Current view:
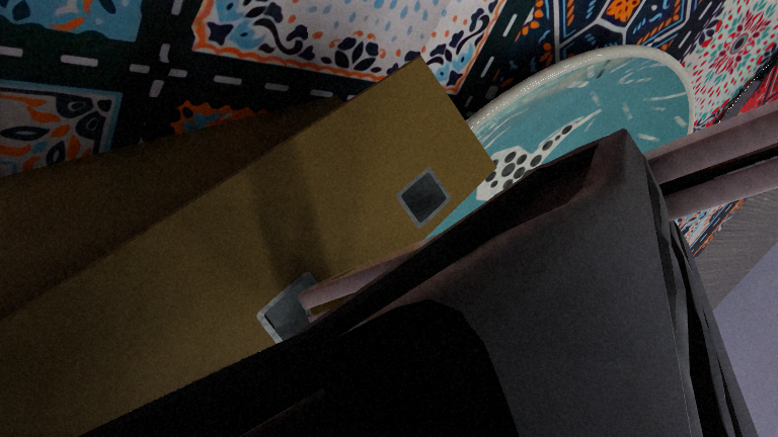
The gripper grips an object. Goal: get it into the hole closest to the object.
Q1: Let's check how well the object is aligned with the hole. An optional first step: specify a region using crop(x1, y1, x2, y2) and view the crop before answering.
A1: crop(210, 220, 390, 400)
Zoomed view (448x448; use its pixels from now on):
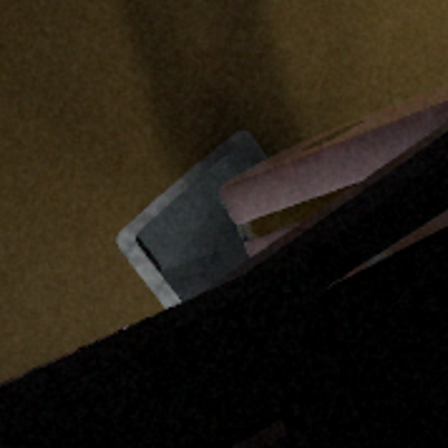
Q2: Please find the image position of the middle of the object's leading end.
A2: (266, 212)
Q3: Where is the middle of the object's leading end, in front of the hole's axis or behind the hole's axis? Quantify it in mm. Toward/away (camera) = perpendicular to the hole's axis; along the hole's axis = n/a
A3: Behind, 3.6 mm
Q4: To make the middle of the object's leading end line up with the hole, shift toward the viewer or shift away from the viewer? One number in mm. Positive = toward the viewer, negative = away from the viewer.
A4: 3.6
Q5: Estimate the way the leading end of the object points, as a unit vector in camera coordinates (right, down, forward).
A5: [-0.68, 0.31, 0.67]
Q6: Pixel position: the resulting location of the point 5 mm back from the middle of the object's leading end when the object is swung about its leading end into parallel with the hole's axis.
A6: (297, 201)
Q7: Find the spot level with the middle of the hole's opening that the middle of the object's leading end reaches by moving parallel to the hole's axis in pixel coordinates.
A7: (255, 216)
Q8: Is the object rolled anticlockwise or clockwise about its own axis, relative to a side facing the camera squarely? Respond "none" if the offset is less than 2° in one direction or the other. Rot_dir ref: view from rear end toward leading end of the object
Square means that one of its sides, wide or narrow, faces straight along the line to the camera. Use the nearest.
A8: Anticlockwise
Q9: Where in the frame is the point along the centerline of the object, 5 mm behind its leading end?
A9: (304, 199)
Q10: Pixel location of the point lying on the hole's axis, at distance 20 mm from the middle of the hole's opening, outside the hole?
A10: (351, 179)
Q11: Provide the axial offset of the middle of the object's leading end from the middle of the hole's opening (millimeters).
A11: 1.8 mm
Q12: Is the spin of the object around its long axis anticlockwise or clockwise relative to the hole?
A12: Clockwise
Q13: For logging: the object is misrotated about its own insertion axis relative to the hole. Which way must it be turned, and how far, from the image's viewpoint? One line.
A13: counterclockwise 12 degrees
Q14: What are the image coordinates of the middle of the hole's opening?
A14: (218, 230)
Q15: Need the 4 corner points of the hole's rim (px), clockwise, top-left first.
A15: (131, 236), (238, 143), (299, 224), (196, 321)
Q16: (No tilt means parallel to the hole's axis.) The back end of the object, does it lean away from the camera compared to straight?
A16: Yes
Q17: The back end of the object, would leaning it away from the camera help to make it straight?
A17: No
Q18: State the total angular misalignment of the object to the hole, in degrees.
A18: 8°
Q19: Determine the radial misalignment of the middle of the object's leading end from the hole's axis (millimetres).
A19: 3.6 mm
